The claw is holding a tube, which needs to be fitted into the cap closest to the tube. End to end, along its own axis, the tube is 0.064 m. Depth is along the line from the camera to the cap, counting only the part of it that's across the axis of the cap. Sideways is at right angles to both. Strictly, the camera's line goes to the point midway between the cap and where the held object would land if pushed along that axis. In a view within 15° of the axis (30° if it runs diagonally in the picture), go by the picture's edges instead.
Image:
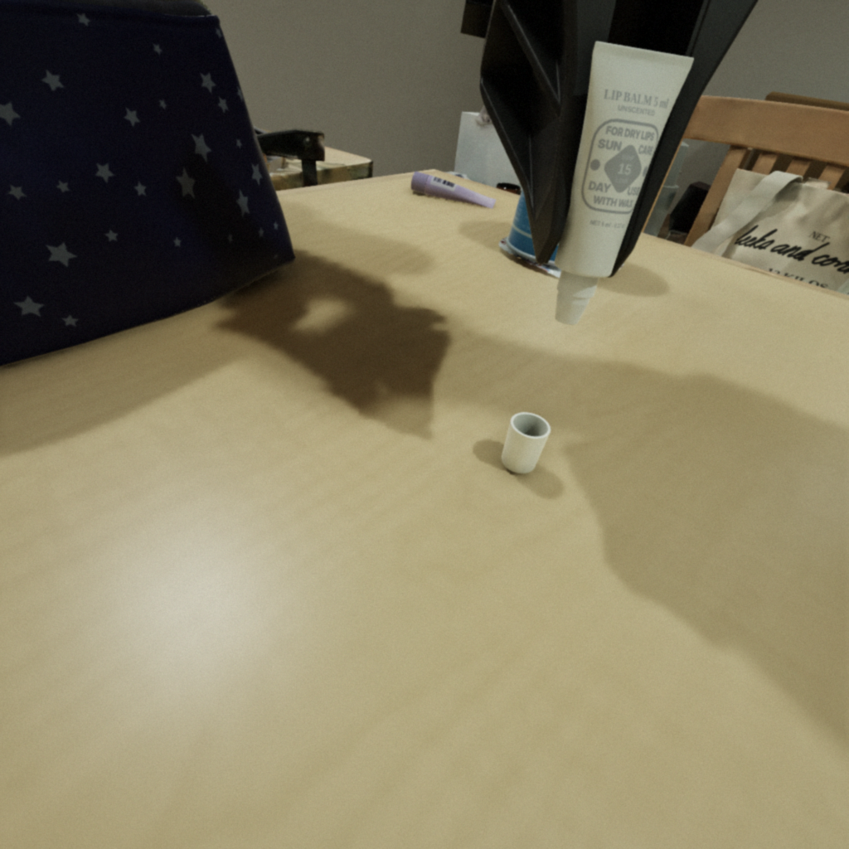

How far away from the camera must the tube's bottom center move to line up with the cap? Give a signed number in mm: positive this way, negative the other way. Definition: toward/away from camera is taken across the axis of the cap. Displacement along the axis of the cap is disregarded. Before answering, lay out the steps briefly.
Bottom at (565, 321), cap at (530, 425)
Gap along the axis ≈ 45.5 mm
Pushed straight in, it lands at (527, 436)
Its miss has a component of 11.7 px towards the camera
Scale that way ≈ 1.66 px/mm
Offset = 11.7 / 1.66 = 7.0 mm
Answer: 7.0
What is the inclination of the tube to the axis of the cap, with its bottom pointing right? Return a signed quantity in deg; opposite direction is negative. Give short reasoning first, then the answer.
Bottom at (565, 321)
50 mm back along its center line: (625, 123)
If it were straight, that would be at (630, 125)
The difference has a component of 6.2 px left
At about 4.41 px/mm, that's 6.2 / 4.41 = 1.4 mm
Its top leans asin(1.4 / 50) = 2° that way, so its bottom points right
Answer: 2
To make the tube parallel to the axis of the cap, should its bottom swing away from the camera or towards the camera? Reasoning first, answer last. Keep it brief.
If it were straight, the tube would be seen about 66° from end-on
It's seen about 71° from end-on
Its top leans 71 - 66 = 5° away from the camera, so its bottom points towards the camera
Answer: away
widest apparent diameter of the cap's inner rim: 35 px
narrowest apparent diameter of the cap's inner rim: 21 px
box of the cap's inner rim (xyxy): [513, 414, 547, 436]
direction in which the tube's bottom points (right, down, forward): [-0.12, 0.82, 0.55]
